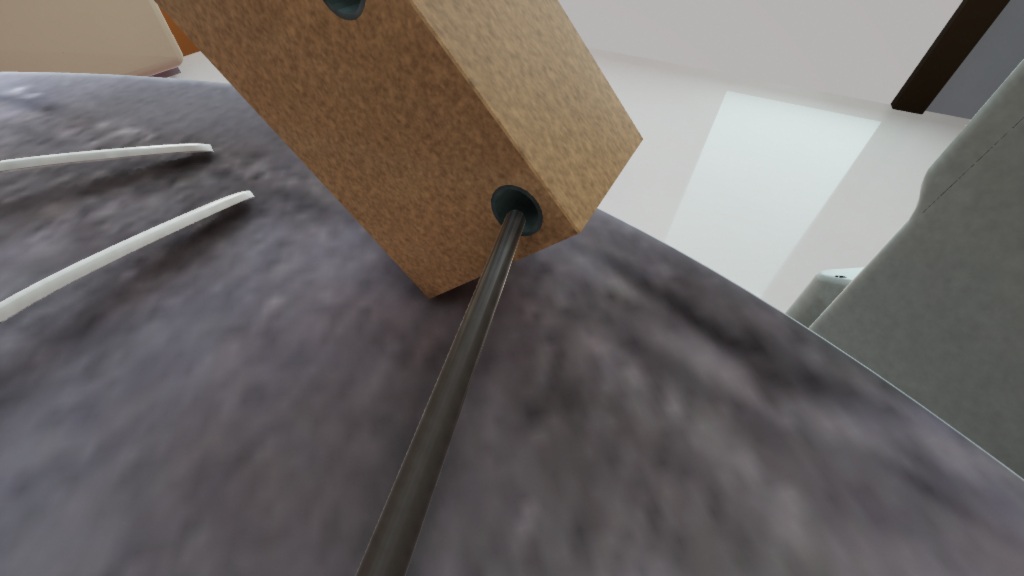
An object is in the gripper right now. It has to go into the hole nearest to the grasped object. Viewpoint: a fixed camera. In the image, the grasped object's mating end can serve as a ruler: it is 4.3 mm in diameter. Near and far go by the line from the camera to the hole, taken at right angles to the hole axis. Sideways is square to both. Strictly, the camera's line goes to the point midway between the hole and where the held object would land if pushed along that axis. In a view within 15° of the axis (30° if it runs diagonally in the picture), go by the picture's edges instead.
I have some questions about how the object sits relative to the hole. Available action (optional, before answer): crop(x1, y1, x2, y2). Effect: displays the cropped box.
crop(420, 160, 580, 320)
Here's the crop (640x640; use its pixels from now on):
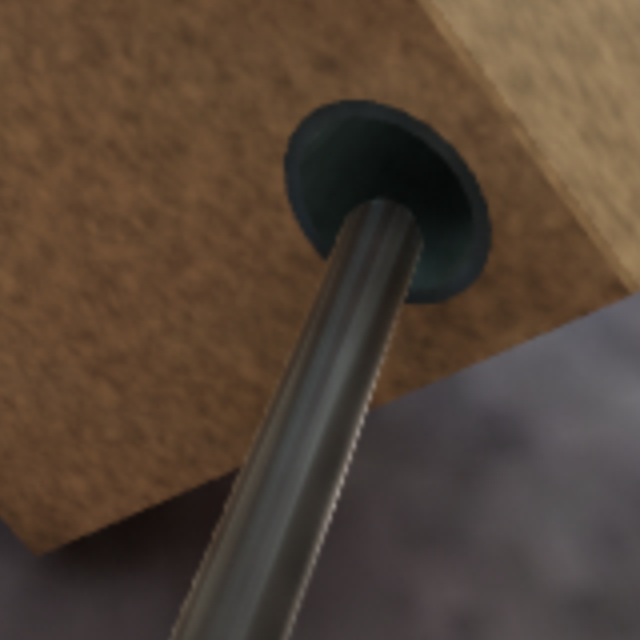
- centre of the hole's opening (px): (385, 206)
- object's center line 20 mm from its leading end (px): (279, 509)
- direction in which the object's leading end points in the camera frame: [0.23, -0.70, 0.68]
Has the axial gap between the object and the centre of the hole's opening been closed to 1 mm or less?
yes
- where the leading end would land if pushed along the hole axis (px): (394, 216)
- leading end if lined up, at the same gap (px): (378, 214)
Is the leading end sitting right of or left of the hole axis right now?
right
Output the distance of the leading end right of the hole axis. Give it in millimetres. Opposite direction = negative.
+1
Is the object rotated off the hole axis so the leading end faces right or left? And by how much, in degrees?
left, 13°
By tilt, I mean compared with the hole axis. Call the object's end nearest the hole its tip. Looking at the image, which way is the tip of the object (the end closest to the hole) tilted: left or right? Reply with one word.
left
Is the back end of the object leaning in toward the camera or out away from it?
toward
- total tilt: 15°
